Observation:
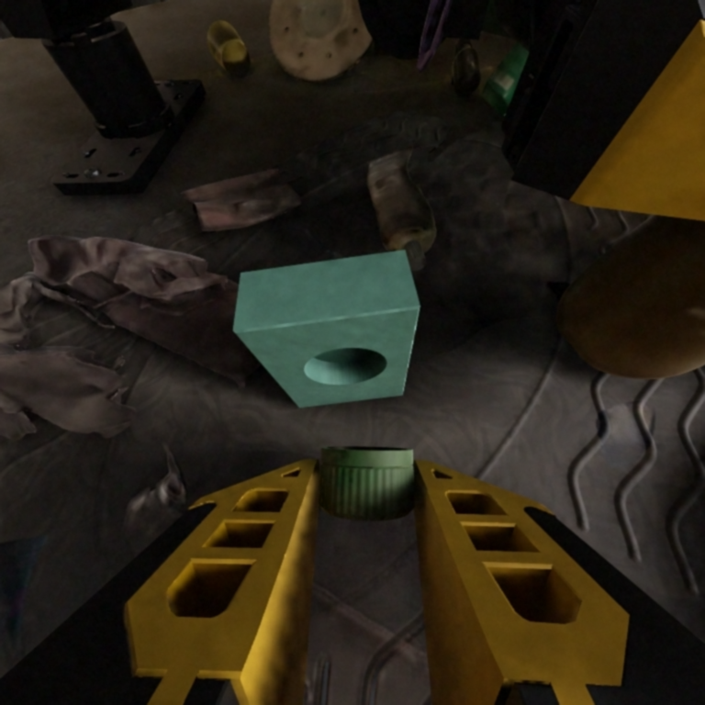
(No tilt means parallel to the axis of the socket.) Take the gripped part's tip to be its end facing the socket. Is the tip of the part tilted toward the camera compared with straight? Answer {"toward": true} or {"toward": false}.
{"toward": true}
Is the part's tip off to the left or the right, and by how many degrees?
The right, 6.9°
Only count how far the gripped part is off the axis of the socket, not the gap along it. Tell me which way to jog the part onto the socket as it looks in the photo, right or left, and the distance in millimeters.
Left, 4.1 millimeters
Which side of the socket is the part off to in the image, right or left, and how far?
Right, 4.1 mm
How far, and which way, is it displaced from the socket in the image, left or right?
4.1 mm right
